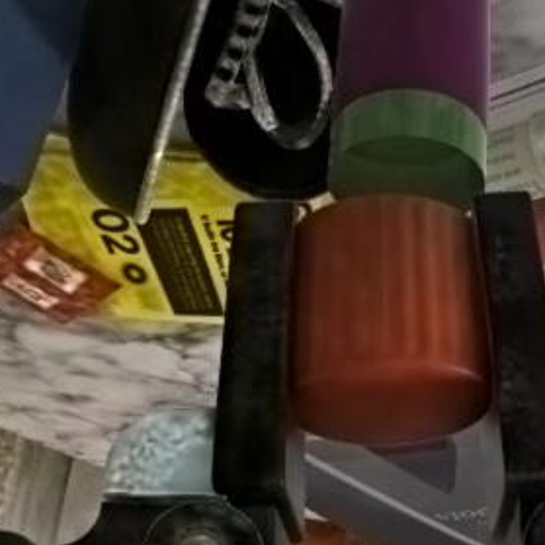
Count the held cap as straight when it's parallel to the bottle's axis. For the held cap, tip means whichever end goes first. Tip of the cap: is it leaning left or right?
Left.
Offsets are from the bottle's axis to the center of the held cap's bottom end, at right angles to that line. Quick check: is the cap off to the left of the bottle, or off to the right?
It's off to the left.
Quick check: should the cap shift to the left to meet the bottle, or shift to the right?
It should shift to the right.
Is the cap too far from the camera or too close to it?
Too close to the camera, by 1.4 mm.
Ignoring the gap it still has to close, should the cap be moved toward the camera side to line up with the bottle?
No
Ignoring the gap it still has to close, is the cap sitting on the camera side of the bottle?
Yes
